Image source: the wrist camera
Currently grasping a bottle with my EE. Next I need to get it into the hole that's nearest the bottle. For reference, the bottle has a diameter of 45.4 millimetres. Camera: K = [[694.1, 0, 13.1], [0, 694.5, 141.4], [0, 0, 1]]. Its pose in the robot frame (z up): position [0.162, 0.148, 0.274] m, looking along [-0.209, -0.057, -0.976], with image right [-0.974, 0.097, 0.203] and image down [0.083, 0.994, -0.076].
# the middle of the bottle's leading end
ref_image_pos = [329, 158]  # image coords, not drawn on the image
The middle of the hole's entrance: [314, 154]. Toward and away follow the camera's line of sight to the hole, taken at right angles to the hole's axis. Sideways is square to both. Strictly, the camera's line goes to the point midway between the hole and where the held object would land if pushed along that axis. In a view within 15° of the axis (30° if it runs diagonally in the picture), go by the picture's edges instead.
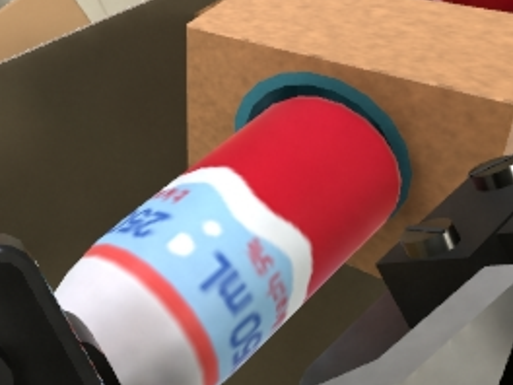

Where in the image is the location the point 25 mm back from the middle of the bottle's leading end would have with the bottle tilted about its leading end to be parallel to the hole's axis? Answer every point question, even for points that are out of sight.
[287, 200]

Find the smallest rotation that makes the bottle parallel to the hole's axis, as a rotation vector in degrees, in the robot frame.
[3, -6, 0]

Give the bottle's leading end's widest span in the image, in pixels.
154

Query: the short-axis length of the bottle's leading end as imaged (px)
104

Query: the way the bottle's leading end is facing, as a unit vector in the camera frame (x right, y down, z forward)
[0.76, -0.49, 0.42]

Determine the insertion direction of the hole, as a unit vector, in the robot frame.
[-0.85, -0.42, -0.33]

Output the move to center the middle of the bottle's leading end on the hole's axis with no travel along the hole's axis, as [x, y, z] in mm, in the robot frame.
[2.5, -0.6, -5.6]

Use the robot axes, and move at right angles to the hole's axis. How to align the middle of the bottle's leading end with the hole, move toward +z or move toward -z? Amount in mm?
6 mm -z

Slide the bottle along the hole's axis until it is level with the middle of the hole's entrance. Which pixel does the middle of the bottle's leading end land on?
[333, 154]

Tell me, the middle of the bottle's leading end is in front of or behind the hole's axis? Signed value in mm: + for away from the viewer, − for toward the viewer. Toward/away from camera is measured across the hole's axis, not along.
-5

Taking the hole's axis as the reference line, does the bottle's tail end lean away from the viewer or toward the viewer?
Away

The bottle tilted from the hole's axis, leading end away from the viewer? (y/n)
No
